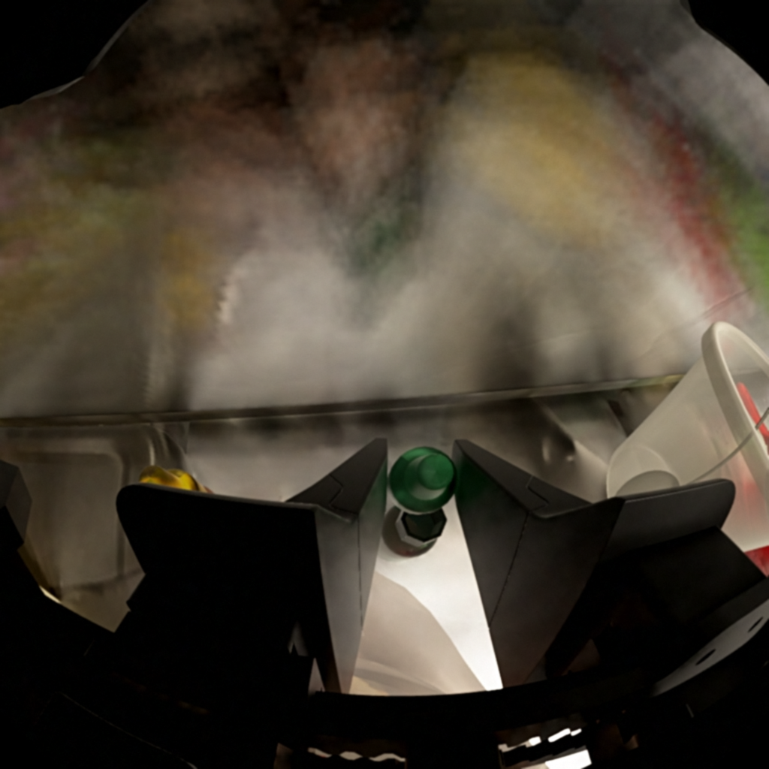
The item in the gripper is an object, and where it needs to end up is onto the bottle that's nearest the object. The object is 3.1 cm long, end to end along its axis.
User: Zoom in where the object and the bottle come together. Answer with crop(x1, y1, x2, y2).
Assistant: crop(310, 390, 520, 600)
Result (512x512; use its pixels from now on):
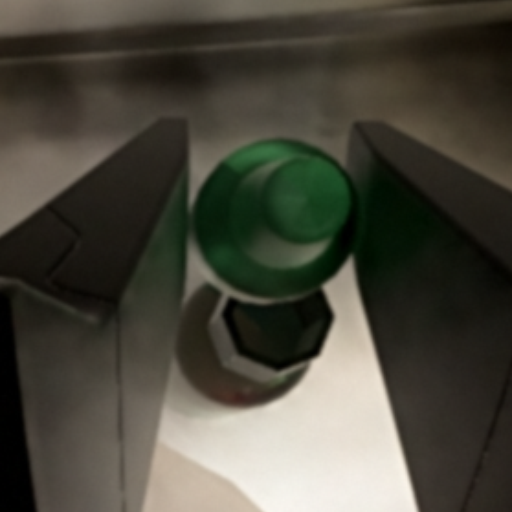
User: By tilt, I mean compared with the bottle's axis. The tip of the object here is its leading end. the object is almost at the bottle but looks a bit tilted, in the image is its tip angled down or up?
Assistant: its tip is angled up.
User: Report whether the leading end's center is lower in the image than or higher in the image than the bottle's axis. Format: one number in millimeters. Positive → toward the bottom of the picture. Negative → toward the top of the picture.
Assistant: -10.4
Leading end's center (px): (264, 227)
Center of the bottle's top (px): (278, 315)
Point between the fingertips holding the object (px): (260, 158)
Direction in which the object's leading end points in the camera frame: [0.01, 0.38, 0.92]
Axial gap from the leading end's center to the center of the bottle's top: 7.5 mm
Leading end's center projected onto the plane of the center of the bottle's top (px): (252, 243)
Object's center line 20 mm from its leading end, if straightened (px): (304, 174)
